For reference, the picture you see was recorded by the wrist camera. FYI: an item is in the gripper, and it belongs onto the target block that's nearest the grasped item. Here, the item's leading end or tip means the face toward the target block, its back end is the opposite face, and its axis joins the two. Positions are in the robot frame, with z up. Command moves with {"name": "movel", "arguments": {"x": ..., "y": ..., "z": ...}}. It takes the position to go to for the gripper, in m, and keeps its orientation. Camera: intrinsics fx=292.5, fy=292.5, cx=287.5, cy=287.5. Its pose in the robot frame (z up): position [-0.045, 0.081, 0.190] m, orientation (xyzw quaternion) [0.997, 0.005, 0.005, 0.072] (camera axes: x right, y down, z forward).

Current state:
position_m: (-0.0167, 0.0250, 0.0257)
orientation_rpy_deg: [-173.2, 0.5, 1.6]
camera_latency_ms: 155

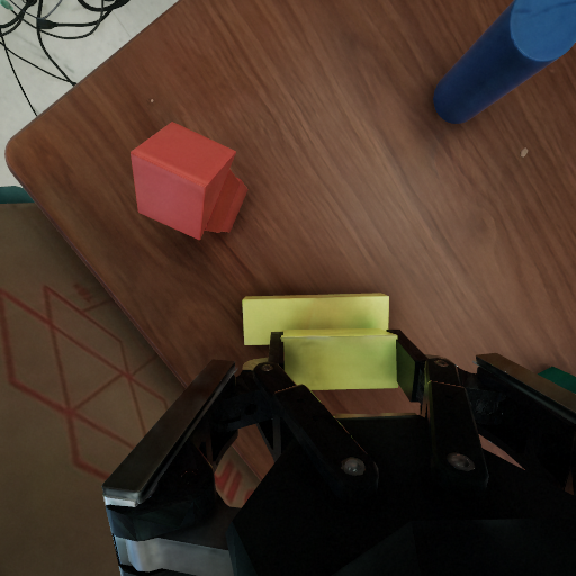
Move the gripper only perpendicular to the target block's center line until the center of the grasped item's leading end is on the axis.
{"name": "movel", "arguments": {"x": -0.0258, "y": 0.0430, "z": 0.0257}}
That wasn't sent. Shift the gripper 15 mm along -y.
{"name": "movel", "arguments": {"x": -0.0167, "y": 0.0100, "z": 0.0257}}
